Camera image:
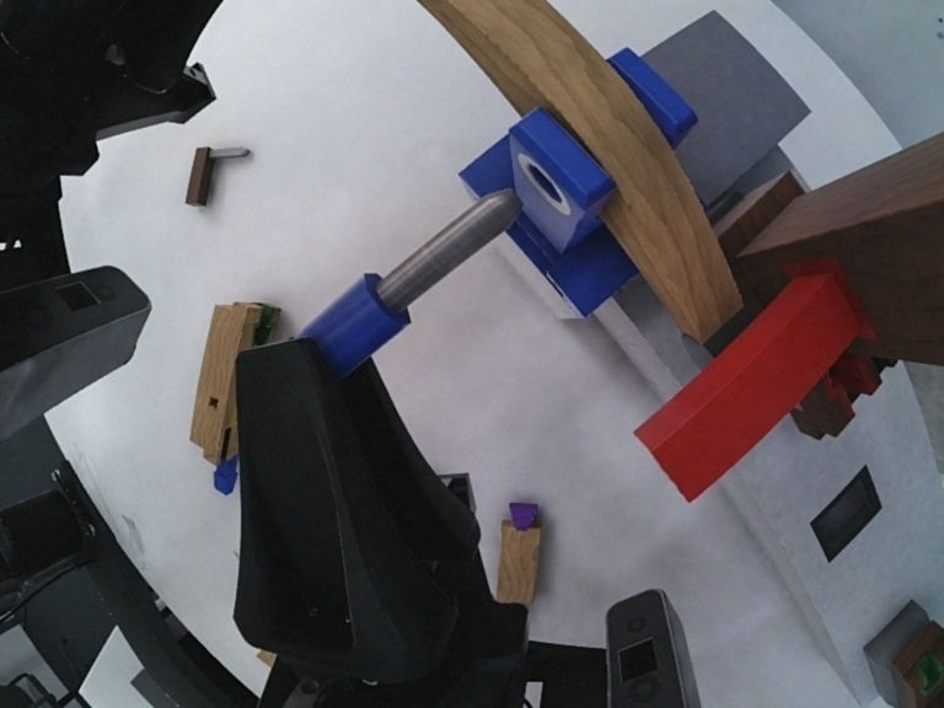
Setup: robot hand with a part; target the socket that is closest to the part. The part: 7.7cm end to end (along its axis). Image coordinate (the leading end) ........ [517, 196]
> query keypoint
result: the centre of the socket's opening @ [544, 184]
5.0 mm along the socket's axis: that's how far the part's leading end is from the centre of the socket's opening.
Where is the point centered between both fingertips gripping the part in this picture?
[303, 345]
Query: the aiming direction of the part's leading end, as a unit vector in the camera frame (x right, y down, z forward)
[0.78, -0.56, -0.28]
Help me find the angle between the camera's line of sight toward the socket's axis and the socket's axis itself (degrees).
78
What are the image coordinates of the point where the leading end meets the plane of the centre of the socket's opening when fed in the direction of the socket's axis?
[536, 180]
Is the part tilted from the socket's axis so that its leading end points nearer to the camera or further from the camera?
nearer
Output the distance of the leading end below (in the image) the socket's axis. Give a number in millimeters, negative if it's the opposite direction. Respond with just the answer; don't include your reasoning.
-1.4
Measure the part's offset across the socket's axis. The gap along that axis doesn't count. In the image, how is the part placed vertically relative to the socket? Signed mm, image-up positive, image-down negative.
+1.4 mm
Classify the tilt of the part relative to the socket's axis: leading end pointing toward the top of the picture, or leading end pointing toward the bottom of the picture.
down
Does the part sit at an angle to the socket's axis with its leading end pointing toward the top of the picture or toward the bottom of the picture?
down
